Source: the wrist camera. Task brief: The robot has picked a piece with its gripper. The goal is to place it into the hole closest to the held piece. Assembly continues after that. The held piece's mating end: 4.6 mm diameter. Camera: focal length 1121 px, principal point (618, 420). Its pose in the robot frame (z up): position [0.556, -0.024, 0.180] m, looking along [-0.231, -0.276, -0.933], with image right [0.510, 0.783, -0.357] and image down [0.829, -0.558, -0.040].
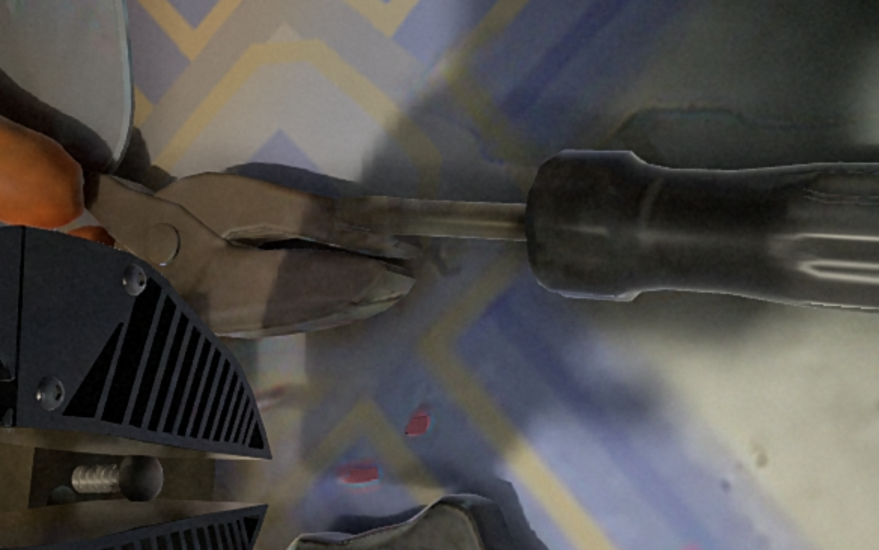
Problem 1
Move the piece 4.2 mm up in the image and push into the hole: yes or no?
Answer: No. That move goes the wrong way. Move the piece 4.2 mm down in the image. Then slide it straight in.

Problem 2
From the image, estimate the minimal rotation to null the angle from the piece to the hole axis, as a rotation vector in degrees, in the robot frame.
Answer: [0, 0, -1]

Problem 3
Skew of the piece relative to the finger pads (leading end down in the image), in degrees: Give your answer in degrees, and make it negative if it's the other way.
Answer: 4

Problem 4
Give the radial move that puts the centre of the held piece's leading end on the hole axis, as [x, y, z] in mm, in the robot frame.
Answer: [3.6, -2.3, 0.0]

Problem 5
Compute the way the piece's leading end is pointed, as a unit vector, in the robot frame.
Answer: [-0.52, -0.85, 0.01]

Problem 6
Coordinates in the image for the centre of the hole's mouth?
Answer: (62, 505)

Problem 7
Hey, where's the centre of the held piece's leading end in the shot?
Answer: (73, 479)

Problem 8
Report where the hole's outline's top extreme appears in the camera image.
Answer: (62, 486)

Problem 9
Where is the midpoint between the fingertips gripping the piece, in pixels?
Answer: (189, 479)

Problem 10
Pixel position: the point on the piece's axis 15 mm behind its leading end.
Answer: (145, 477)

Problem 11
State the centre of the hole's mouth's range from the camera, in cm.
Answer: 20.8 cm

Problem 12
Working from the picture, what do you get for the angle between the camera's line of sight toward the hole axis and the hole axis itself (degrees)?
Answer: 43°

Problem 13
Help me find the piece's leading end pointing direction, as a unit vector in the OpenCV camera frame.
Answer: [-0.94, 0.04, 0.35]

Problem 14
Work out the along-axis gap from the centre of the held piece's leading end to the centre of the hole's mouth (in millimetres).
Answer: 2.4 mm

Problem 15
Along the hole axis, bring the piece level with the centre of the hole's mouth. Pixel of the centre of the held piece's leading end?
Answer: (62, 479)

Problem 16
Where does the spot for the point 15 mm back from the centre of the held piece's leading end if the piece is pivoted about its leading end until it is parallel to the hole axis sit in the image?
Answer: (144, 479)

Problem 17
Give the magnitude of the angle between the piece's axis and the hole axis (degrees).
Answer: 1°
